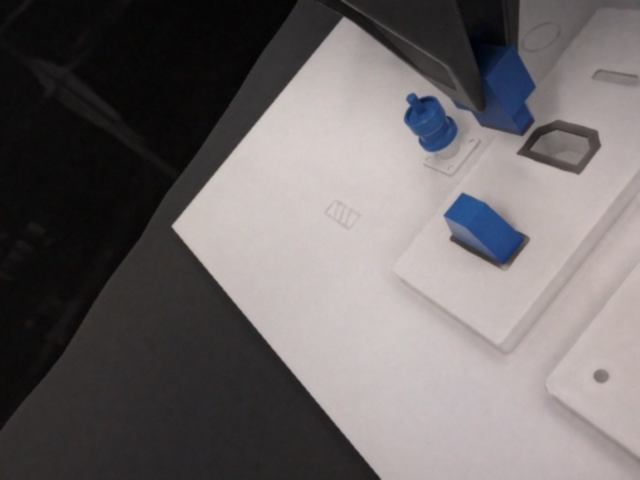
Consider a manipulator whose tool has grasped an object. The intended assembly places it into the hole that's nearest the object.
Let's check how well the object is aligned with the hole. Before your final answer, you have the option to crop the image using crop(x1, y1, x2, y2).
crop(450, 40, 620, 210)
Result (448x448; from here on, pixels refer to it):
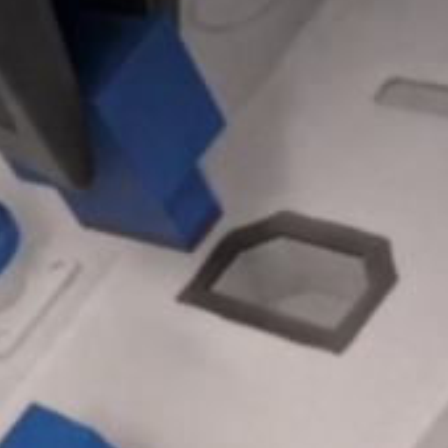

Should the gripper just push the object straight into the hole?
No. Shift the object 9.5 mm right and 3.1 mm toward the camera. Then slide it straight in.

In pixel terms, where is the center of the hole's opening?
[292, 275]

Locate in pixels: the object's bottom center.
[155, 214]

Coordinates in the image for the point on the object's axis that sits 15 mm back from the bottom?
[99, 124]

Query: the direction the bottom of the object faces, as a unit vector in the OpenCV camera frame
[0.60, 0.52, 0.60]

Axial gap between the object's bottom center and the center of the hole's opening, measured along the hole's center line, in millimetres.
16.5 mm

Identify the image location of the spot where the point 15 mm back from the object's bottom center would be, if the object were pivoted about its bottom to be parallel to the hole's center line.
[102, 125]

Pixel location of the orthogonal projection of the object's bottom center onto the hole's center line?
[244, 184]

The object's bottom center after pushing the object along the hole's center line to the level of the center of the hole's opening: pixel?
[207, 300]
